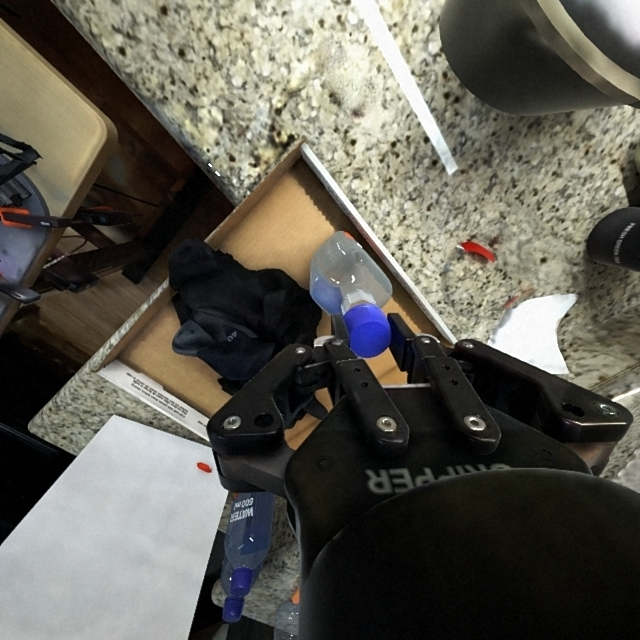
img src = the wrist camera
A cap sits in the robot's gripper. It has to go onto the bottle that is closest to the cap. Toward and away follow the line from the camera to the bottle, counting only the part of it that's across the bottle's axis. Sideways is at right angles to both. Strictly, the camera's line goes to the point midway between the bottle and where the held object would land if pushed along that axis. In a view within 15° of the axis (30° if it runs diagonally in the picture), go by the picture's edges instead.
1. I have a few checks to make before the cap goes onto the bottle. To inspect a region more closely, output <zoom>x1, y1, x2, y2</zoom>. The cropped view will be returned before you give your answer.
<zoom>310, 250, 410, 350</zoom>
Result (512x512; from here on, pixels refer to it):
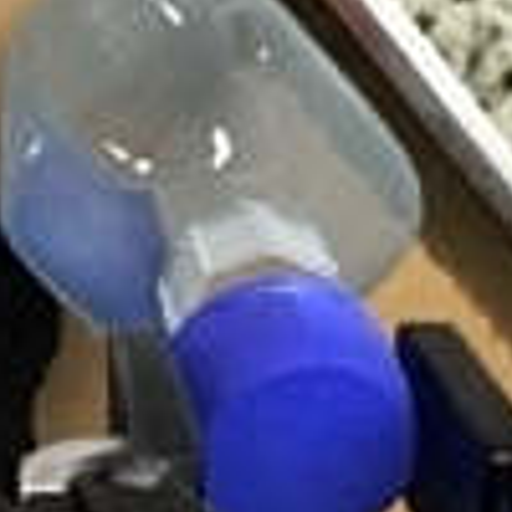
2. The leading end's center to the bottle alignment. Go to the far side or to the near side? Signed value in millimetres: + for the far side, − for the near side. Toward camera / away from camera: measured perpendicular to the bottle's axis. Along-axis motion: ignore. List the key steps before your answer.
Leading end at x=271, y=384, bottle at x=263, y=330
Gap along the axis ≈ 10.6 mm
Pushed straight on, it lands at x=258, y=350
Its miss has a component of 16.5 px to the far side
Scale that way ≈ 6.42 px/mm
Offset = 16.5 / 6.42 = 2.6 mm
Final answer: -2.6
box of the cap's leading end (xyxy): [153, 273, 390, 488]
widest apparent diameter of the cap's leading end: 242 px
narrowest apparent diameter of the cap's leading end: 209 px
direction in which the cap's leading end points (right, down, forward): [-0.04, -0.40, 0.91]
